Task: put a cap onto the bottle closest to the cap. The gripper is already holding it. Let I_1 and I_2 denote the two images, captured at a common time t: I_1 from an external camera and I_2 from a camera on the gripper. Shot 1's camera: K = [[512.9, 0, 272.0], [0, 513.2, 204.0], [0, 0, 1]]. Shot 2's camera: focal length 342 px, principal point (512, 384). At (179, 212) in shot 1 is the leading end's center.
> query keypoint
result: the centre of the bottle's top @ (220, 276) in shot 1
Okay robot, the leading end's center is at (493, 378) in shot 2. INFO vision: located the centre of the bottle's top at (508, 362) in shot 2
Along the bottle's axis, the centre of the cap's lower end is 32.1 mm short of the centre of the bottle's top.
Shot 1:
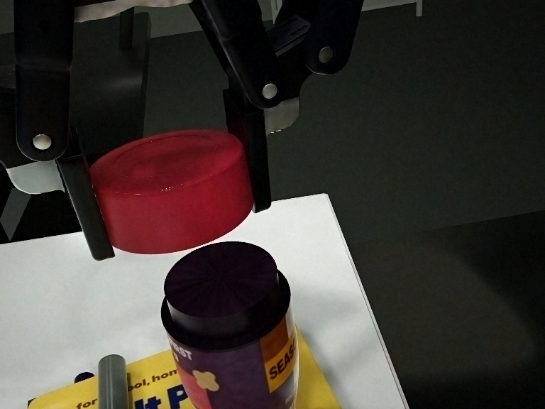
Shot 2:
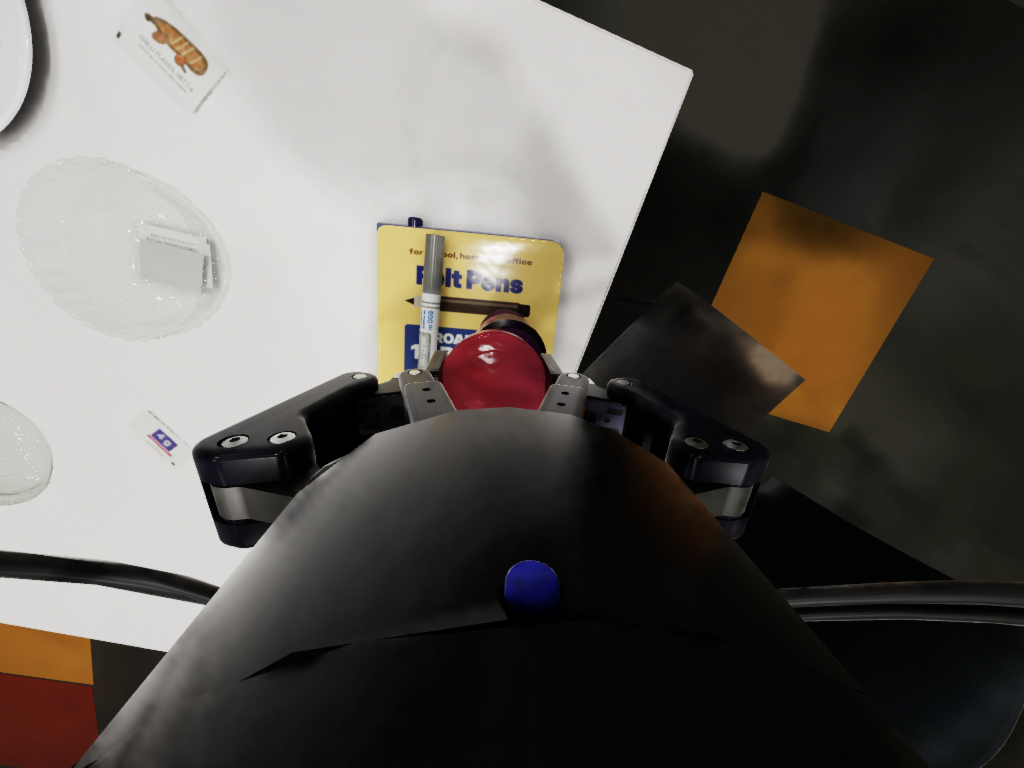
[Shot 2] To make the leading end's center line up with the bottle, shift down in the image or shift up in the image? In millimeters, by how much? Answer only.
up, 1 mm
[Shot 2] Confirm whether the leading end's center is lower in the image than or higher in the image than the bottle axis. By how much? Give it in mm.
lower, 1 mm
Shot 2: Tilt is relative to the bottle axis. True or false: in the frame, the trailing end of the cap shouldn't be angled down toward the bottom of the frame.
False
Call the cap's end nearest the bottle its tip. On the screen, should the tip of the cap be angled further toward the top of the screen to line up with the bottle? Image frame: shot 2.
Yes
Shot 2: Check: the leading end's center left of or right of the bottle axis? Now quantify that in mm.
left, 9 mm
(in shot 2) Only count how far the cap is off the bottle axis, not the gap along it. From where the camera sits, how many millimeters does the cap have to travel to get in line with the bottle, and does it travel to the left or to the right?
9 mm, to the right
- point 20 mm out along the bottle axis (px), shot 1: (210, 232)
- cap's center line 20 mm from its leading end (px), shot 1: (165, 156)
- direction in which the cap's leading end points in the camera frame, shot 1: [0.14, 0.88, 0.46]
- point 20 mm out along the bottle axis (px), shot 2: (509, 371)
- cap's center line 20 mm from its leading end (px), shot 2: (493, 386)
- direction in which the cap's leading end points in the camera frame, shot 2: [-0.06, -0.20, 0.98]
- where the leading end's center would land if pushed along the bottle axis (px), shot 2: (493, 363)
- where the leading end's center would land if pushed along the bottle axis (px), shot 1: (198, 285)
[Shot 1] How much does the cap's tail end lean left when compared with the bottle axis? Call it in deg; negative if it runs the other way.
0
